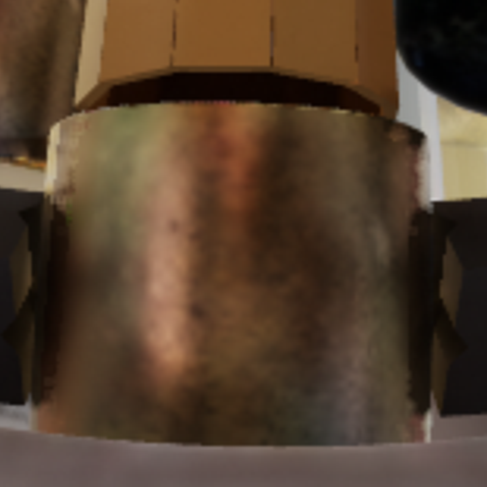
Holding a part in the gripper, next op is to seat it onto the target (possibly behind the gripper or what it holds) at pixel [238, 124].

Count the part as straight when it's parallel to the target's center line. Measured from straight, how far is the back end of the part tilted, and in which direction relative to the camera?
5°, away from the camera
